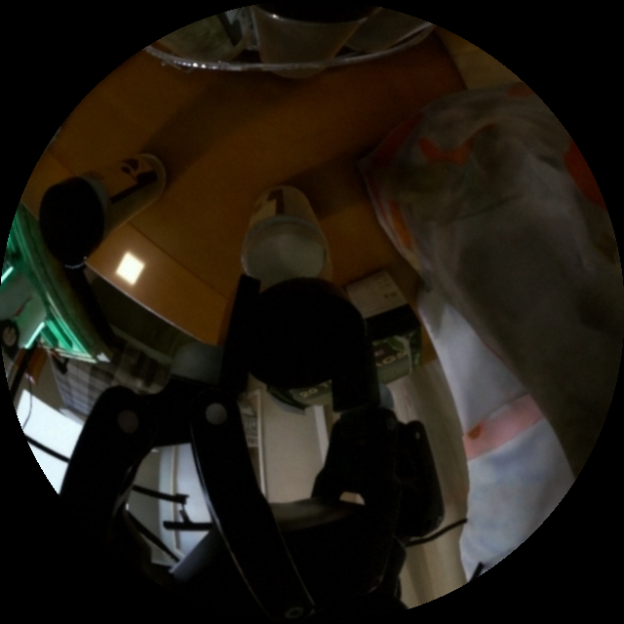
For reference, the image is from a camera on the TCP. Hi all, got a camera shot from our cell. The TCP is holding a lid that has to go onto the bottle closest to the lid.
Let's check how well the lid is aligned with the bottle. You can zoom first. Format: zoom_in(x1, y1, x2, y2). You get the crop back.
zoom_in(160, 190, 400, 430)
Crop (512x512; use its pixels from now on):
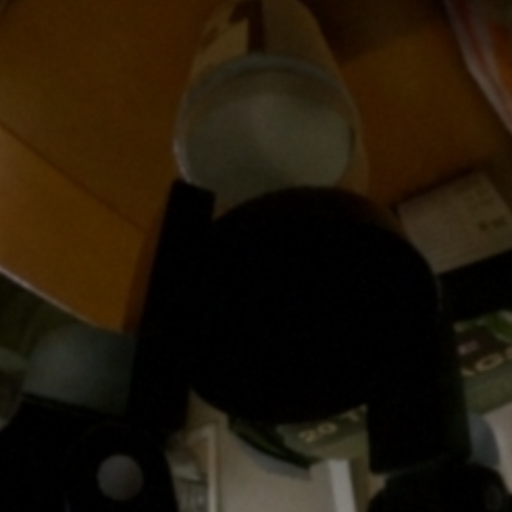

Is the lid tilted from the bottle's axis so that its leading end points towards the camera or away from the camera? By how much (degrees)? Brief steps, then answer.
Leading end at [299, 298]
10 mm back along its center line: [312, 336]
If it were straight, that would be at [305, 343]
The difference has a component of 5.4 px towards the camera
At about 3.44 px/mm, that's 5.4 / 3.44 = 1.6 mm
Its tail end leans asin(1.6 / 10) = 9° that way, so its leading end points away from the camera
So: Away, 9°

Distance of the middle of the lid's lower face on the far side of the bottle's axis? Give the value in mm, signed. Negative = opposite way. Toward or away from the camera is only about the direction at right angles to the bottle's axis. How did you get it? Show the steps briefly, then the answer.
Leading end at [299, 298], bottle at [268, 149]
Gap along the axis ≈ 35.0 mm
Pushed straight on, it lands at [284, 185]
Its miss has a component of 37.6 px away from the camera
Scale that way ≈ 3.62 px/mm
Offset = 37.6 / 3.62 = 10.4 mm
So: 10.4

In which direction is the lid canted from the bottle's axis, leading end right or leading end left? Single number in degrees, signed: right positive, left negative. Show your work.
Leading end at [299, 298]
10 mm back along its center line: [312, 336]
If it were straight, that would be at [305, 343]
The difference has a component of 7.4 px right
At about 6.02 px/mm, that's 7.4 / 6.02 = 1.2 mm
Its tail end leans asin(1.2 / 10) = 7° that way, so its leading end points left
So: -7
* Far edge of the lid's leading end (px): [309, 376]
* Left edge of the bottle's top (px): [174, 161]
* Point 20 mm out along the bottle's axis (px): [272, 203]
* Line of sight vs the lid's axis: 41°
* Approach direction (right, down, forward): [-0.14, -0.70, 0.70]
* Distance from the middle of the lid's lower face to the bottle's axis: 10.8 mm
